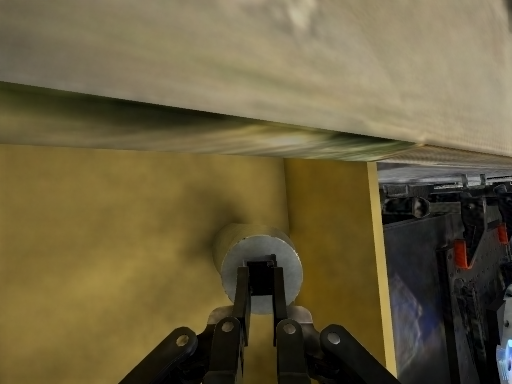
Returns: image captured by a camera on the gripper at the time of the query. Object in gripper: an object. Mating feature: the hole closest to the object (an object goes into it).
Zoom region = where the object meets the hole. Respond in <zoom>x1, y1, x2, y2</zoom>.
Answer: <zoom>230, 230, 330, 330</zoom>
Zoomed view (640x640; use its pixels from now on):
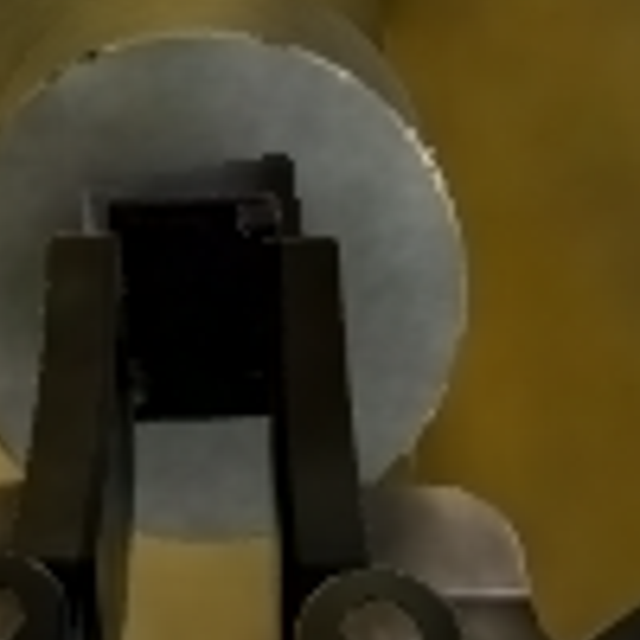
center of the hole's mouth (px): (201, 291)
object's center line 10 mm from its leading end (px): (191, 342)
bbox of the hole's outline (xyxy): [72, 152, 331, 428]
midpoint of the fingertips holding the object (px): (196, 317)
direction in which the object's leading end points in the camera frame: [0.01, -0.14, 0.99]
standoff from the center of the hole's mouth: 4.1 mm
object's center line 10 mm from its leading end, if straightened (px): (189, 335)
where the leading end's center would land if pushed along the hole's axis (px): (192, 276)

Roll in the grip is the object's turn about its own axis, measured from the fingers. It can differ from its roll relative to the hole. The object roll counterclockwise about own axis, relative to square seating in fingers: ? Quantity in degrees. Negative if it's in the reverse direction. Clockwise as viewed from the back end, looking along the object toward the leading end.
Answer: -1

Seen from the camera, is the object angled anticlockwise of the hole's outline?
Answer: No

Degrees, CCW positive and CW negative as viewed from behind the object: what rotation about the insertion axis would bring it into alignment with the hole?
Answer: 9°

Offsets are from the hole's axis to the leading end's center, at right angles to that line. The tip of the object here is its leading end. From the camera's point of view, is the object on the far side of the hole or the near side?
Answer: The near side

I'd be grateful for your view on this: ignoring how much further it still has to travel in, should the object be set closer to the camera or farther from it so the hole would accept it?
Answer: farther
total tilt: 4°
